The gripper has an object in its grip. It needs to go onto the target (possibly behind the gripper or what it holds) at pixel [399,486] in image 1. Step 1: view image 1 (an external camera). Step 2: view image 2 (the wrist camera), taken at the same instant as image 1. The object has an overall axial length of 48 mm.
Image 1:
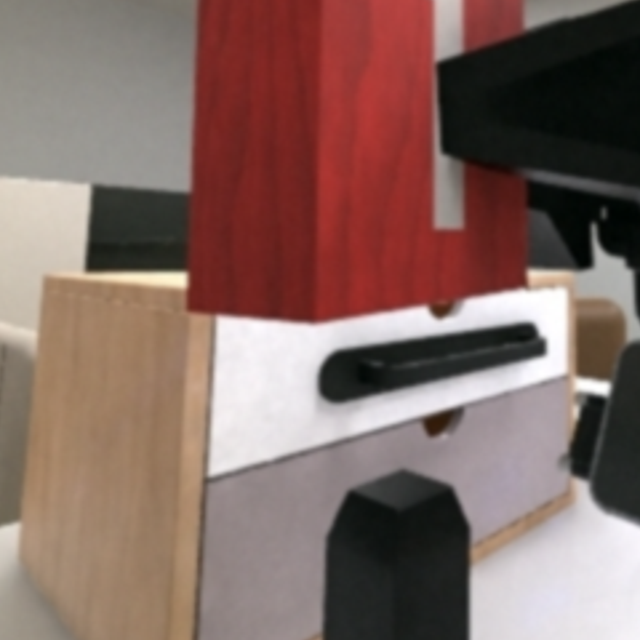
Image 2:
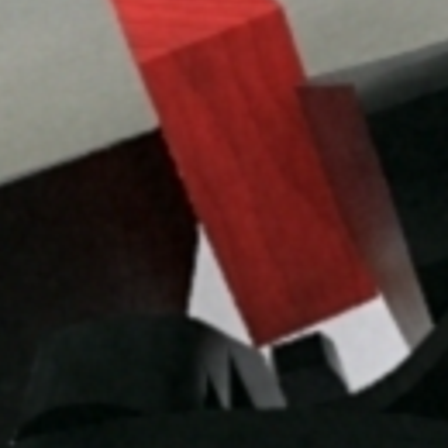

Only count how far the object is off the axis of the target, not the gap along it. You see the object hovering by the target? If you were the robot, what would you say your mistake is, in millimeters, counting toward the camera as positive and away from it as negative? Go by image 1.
-2.0 mm

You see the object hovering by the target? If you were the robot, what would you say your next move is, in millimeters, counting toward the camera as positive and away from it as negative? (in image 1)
+2.0 mm

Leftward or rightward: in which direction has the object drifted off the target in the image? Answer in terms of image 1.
Leftward
